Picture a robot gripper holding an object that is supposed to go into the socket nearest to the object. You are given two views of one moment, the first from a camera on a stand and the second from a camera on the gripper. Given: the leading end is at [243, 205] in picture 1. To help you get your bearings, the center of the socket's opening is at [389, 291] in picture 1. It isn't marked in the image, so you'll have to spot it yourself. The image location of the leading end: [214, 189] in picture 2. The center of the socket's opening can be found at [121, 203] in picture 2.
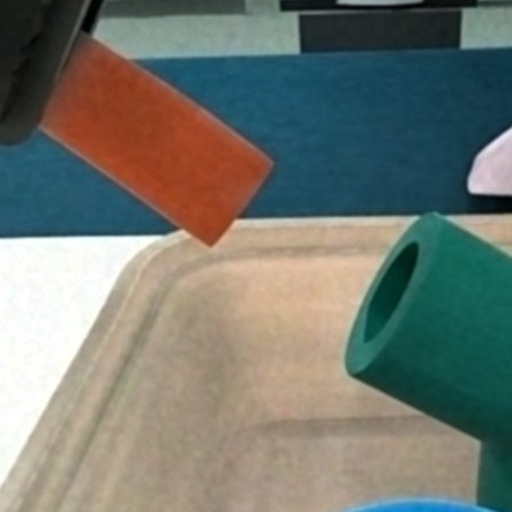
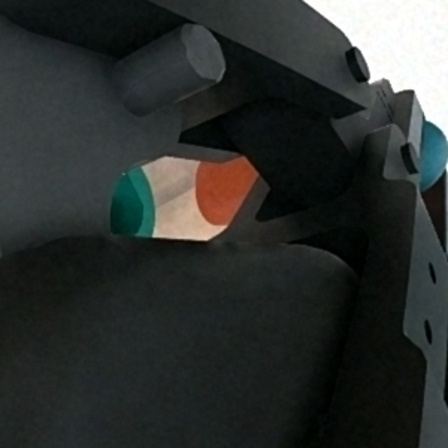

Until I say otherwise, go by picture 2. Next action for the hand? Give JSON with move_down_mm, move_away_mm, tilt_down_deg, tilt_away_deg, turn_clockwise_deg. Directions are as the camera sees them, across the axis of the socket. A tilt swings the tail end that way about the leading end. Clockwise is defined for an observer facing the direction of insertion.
{"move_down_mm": -1.7, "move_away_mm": 0.0, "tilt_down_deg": -5, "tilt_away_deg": 5, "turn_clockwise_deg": 0}
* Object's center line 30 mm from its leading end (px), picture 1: [97, 105]
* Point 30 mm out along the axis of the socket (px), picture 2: [209, 184]
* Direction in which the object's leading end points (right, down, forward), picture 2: [-0.84, 0.11, 0.54]
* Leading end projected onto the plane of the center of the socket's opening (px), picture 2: [122, 209]
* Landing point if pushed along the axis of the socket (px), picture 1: [391, 284]
